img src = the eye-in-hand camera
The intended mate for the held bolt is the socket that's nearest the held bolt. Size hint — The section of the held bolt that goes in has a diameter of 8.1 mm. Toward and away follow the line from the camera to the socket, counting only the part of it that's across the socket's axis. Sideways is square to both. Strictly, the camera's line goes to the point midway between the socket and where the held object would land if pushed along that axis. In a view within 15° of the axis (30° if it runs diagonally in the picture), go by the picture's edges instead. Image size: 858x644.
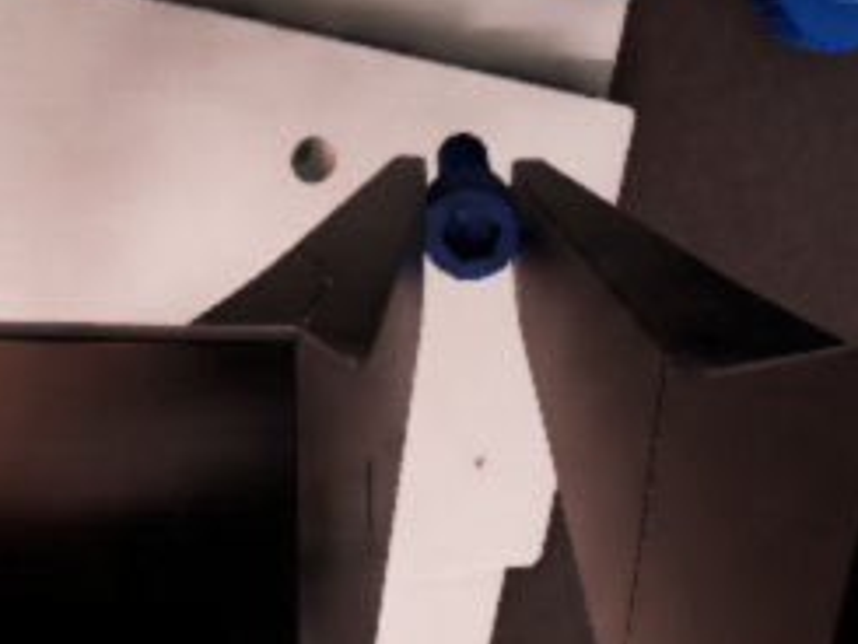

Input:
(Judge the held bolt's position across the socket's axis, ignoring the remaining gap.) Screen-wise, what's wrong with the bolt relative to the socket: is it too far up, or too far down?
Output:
It's too far up on the screen.

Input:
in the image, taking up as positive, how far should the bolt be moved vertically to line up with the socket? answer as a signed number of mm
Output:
-12.5 mm

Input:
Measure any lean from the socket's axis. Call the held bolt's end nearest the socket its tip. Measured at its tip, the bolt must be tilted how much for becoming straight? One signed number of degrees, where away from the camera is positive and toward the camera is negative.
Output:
-21°

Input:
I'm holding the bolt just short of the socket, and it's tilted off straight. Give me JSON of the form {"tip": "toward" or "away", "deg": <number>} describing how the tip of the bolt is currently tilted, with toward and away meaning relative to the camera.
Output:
{"tip": "away", "deg": 21}

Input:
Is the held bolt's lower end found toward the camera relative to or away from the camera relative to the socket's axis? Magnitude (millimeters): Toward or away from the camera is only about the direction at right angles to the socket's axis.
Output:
away, 8.7 mm

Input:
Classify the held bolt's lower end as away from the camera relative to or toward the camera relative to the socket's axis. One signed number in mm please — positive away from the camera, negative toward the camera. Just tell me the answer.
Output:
8.7

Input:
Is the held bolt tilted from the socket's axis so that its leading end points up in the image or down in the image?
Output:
up

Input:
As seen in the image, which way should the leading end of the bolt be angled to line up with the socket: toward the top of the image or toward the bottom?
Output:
bottom

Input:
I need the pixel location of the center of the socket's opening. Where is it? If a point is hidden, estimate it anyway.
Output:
(314, 159)

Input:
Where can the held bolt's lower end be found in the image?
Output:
(462, 155)

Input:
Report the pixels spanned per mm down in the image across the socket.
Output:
5.4

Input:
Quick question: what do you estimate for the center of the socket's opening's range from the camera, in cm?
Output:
15.4 cm

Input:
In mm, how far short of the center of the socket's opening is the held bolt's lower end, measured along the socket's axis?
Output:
31.7 mm

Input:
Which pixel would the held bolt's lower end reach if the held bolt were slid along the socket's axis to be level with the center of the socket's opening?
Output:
(382, 121)

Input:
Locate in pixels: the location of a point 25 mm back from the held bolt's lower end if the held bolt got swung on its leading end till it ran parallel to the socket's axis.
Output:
(556, 196)
